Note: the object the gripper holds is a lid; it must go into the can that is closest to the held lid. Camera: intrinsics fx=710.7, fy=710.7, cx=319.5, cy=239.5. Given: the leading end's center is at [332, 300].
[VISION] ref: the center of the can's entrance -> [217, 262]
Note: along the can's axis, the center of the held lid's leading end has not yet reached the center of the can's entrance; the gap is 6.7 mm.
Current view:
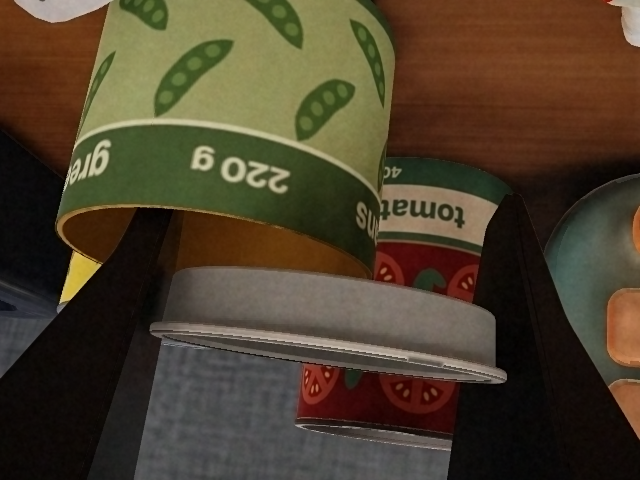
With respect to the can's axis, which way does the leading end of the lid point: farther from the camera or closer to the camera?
Closer
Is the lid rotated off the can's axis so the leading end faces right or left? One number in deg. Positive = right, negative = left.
-0.3
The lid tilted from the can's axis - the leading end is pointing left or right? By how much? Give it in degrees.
0.3 deg left
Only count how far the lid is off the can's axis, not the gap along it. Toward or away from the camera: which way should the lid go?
Away from the camera
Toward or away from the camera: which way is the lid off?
Toward the camera
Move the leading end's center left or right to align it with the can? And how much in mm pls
23.1 mm left
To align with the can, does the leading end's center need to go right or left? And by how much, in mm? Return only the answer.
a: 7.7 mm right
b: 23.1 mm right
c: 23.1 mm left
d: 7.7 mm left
c
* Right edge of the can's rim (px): [365, 285]
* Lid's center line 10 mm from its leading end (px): [325, 354]
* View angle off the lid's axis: 82.6 deg
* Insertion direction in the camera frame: [0.13, -0.94, 0.30]
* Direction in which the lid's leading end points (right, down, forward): [0.13, -0.97, 0.21]
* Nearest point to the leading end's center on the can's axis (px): [211, 294]
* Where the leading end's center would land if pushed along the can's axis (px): [337, 265]
